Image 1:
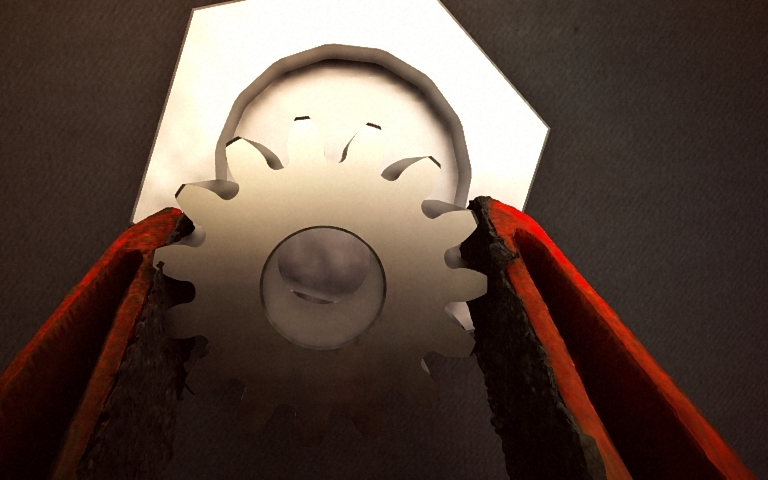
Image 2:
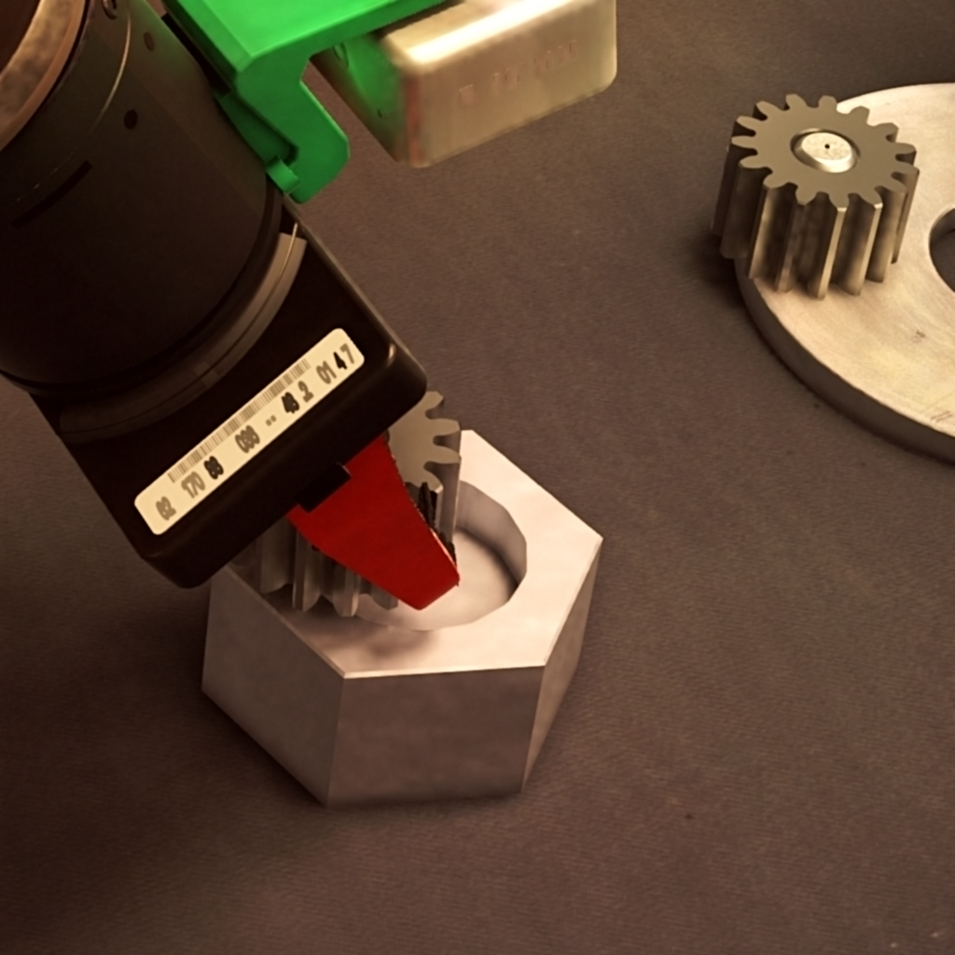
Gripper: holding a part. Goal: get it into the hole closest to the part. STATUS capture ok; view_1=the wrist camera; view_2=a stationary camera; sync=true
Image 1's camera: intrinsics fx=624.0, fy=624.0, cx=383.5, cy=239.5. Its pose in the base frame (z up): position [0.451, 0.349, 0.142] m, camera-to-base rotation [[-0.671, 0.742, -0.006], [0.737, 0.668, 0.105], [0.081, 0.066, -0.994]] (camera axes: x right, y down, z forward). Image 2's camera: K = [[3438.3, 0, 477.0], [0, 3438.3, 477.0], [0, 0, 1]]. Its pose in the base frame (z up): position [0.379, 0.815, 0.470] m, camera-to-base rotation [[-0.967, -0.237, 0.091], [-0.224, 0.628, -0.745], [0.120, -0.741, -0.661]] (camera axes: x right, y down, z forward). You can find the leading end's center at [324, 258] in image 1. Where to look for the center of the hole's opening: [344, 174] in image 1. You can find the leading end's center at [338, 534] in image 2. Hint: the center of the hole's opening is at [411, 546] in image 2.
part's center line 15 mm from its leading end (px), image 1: [323, 274]
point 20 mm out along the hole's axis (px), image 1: [347, 168]
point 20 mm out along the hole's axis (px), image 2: [422, 467]
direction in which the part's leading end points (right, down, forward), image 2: [-0.08, 0.72, 0.69]
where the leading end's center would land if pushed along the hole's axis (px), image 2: [336, 553]
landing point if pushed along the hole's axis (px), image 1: [324, 255]
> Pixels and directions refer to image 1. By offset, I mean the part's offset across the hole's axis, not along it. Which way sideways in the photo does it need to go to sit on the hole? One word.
right
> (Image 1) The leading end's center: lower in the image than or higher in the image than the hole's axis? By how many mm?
lower, 14.0 mm
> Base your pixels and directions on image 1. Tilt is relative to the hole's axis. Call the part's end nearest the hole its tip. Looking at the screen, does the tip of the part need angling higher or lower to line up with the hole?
Lower
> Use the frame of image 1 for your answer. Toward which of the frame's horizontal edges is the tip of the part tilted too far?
Toward the top edge
